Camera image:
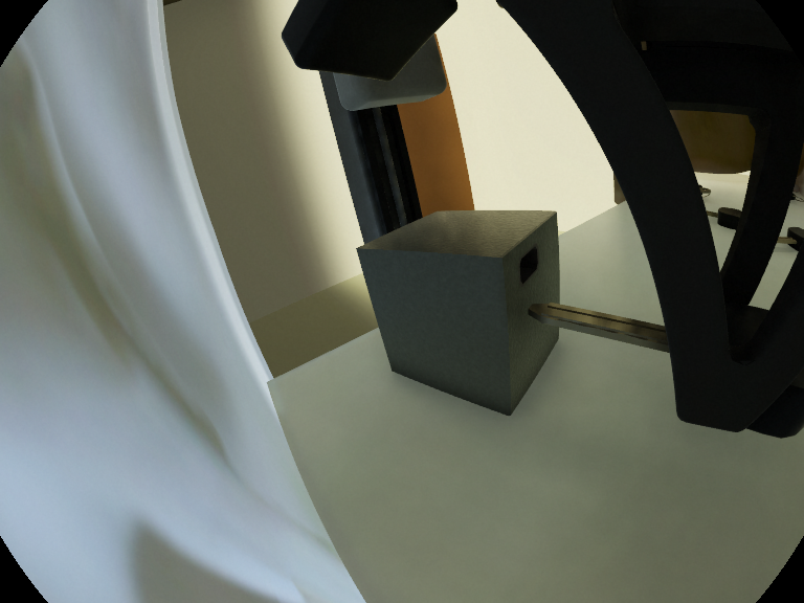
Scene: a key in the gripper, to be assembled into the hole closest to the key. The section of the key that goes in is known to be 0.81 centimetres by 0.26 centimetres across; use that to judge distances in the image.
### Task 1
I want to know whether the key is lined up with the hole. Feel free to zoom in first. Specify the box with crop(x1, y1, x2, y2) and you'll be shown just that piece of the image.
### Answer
crop(450, 220, 640, 410)
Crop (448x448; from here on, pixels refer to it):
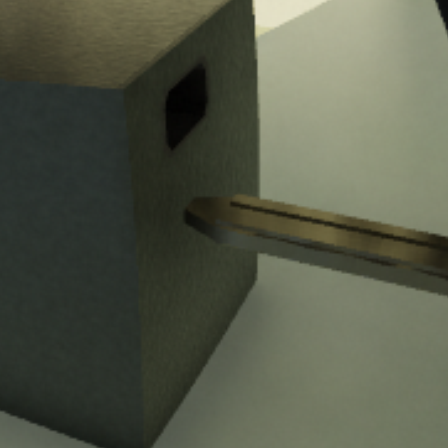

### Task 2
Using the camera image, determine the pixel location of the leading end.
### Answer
[189, 210]

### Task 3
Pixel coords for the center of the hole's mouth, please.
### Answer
[187, 104]

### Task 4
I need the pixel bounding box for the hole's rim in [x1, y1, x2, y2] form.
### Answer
[163, 57, 207, 155]

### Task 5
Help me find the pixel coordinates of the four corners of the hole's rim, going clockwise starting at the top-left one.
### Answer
[163, 96], [204, 57], [207, 111], [167, 155]

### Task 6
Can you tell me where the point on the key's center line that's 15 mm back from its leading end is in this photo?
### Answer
[328, 239]

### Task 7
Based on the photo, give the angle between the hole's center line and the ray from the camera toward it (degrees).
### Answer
69 deg

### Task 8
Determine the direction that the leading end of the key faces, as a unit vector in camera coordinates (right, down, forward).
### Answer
[-0.73, -0.18, 0.66]

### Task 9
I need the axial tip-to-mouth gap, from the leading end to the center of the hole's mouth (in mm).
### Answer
2 mm

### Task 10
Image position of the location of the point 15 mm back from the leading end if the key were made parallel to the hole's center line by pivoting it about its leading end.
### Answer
[328, 235]

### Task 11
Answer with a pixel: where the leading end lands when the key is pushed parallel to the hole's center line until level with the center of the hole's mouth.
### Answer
[173, 207]

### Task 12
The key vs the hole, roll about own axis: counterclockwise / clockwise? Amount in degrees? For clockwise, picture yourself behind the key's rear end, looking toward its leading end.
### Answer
Clockwise, 4 deg

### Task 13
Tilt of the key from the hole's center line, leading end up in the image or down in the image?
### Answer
Up

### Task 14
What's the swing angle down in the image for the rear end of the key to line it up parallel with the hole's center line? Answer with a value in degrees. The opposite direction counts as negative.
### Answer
-2

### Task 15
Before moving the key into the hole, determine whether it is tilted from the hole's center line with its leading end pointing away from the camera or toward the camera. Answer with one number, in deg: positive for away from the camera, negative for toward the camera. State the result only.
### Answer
-1
